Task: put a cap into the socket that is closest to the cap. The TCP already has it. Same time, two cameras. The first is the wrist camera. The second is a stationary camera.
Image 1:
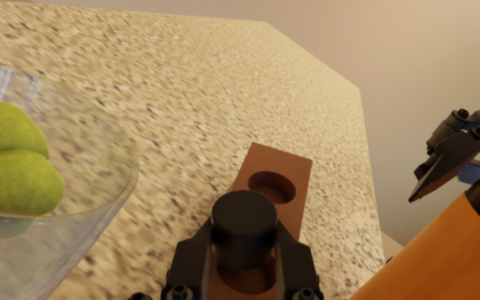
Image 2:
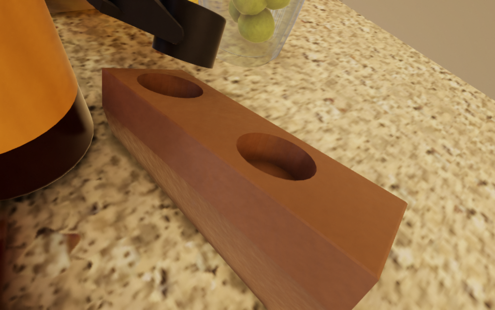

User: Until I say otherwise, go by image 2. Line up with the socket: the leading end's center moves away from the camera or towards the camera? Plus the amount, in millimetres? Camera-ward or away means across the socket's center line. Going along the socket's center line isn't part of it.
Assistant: towards, 3.5 mm

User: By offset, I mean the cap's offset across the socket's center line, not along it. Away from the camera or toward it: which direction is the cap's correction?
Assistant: Toward the camera.

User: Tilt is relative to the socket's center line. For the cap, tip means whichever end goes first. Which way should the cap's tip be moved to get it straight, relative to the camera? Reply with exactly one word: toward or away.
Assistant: away

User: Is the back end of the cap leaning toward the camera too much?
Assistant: No

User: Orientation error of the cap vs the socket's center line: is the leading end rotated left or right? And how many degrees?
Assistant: left, 5°

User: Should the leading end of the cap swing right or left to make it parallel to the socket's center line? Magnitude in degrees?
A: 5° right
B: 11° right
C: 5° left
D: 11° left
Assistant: A

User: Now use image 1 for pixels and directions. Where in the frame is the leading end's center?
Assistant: (242, 245)

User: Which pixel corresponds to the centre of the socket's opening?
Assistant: (247, 266)

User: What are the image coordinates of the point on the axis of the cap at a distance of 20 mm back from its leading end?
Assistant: (244, 216)

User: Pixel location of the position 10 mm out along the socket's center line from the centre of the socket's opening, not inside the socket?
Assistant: (251, 253)

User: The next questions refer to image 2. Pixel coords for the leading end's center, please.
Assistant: (183, 57)

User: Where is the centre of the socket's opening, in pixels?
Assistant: (171, 84)

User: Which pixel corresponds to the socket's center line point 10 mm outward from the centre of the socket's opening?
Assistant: (174, 65)

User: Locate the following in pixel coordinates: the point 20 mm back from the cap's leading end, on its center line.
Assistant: (193, 15)

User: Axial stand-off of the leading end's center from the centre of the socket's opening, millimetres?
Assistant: 14.1 mm

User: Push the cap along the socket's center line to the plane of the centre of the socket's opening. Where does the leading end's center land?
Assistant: (179, 84)

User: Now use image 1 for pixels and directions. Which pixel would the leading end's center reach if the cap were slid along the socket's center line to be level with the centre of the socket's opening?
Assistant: (237, 263)
